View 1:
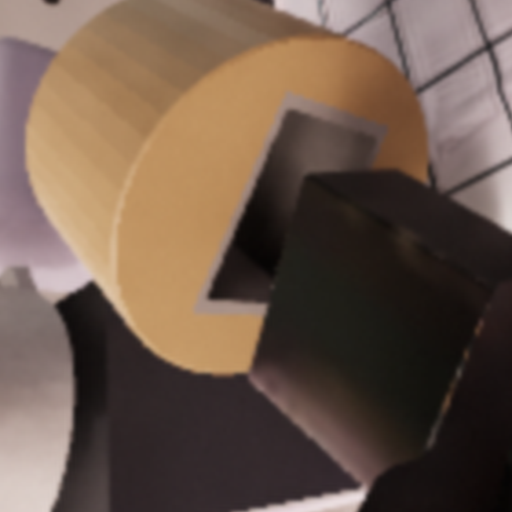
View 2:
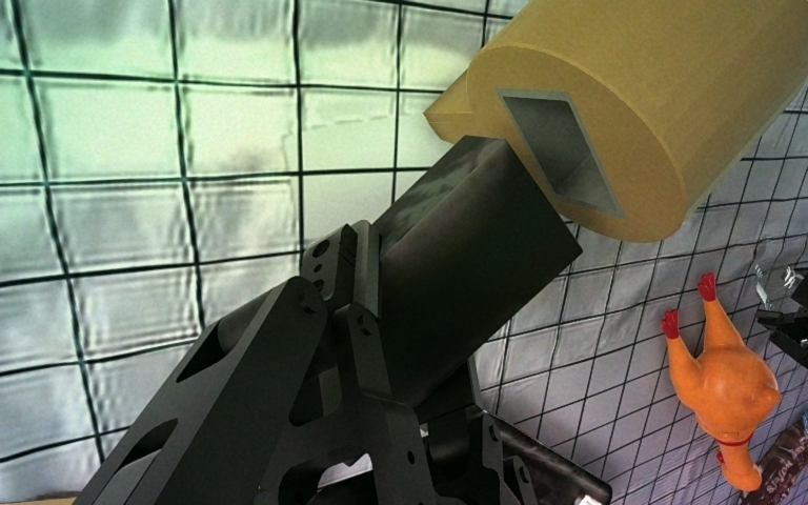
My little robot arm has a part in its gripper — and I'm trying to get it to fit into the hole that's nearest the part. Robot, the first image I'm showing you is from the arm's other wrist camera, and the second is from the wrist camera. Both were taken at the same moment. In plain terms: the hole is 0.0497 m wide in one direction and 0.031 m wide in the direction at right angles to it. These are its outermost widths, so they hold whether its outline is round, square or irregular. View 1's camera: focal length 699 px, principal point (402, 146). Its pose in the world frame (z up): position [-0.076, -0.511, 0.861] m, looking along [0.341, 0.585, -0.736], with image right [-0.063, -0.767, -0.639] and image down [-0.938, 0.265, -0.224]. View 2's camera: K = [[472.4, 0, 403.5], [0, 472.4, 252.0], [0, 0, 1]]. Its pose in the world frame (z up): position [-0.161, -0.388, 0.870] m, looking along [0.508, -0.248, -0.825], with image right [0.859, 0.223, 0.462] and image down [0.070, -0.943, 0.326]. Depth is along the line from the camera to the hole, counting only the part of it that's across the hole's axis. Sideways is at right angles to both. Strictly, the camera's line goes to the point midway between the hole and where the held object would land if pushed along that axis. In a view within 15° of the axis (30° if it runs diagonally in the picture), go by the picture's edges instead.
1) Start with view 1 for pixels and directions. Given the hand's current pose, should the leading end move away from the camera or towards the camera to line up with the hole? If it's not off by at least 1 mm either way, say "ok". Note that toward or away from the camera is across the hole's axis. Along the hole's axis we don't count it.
away

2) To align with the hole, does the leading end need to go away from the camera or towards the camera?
away

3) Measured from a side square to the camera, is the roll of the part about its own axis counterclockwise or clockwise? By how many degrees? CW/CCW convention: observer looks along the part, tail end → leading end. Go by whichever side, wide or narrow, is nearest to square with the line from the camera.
counterclockwise, 30 deg

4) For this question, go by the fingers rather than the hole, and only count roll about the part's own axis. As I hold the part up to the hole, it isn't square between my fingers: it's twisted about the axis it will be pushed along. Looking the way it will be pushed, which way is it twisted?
Counterclockwise

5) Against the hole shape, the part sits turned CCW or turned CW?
CCW

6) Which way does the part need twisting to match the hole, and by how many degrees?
Clockwise, 11°

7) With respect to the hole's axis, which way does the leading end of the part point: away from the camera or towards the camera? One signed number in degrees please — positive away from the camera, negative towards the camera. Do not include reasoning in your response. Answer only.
-5

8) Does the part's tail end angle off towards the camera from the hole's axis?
no

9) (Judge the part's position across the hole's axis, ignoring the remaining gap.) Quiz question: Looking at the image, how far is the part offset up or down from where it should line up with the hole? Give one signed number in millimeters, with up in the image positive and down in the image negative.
-6 mm
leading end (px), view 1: (323, 268)
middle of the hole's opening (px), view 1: (296, 214)
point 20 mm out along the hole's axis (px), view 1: (344, 250)
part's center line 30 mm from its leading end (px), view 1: (423, 338)
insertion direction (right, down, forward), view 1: [-0.65, -0.35, 0.67]
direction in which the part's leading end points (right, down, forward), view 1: [-0.72, -0.36, 0.59]
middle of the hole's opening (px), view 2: (560, 154)
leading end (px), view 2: (524, 190)
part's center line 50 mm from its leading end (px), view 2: (415, 293)
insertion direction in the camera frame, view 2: [0.69, -0.72, 0.10]
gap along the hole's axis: 2.1 cm
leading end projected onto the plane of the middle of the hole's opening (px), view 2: (566, 146)
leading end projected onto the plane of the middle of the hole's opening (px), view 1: (273, 227)
